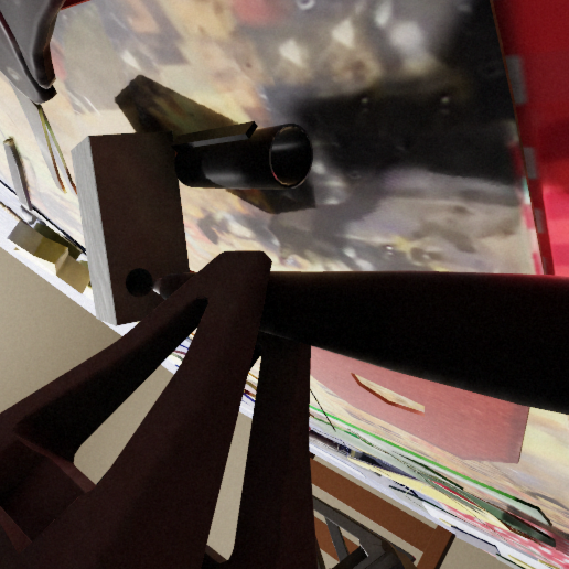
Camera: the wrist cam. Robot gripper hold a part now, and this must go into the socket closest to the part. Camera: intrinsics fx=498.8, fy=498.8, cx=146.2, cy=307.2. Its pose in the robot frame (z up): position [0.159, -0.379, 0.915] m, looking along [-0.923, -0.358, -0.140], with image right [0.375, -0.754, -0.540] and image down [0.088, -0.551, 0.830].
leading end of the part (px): (150, 284)
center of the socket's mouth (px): (139, 282)
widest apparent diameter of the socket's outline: 29 px
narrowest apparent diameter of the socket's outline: 27 px
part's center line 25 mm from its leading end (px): (196, 291)
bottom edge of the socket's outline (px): (137, 297)
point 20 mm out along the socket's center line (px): (165, 285)
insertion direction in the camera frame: [-0.37, -0.09, 0.92]
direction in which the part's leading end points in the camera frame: [-0.49, -0.11, 0.87]
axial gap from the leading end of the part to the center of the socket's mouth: 2.3 mm
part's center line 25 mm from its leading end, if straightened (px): (186, 288)
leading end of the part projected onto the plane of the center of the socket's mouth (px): (147, 284)
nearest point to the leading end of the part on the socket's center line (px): (142, 283)
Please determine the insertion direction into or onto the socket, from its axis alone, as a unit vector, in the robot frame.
[-1.00, 0.00, 0.00]
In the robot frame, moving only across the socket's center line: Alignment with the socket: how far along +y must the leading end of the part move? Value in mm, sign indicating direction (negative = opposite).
+2.7
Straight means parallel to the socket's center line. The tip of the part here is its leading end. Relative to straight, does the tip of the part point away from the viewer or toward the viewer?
toward
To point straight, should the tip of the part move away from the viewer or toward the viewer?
away
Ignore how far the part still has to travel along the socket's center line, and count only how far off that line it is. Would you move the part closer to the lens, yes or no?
Yes
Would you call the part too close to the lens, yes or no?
No
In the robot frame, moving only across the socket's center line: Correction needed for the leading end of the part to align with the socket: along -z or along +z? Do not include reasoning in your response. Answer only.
+z
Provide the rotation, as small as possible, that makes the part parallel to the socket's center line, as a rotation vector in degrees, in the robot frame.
[0, -3, 7]
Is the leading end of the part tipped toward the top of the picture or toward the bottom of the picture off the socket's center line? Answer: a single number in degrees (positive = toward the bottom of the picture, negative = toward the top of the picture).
-1
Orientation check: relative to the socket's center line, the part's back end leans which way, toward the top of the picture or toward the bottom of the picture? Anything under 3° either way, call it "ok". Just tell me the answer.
ok
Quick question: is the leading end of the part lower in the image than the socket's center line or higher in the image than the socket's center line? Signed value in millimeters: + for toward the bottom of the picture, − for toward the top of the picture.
+0.1
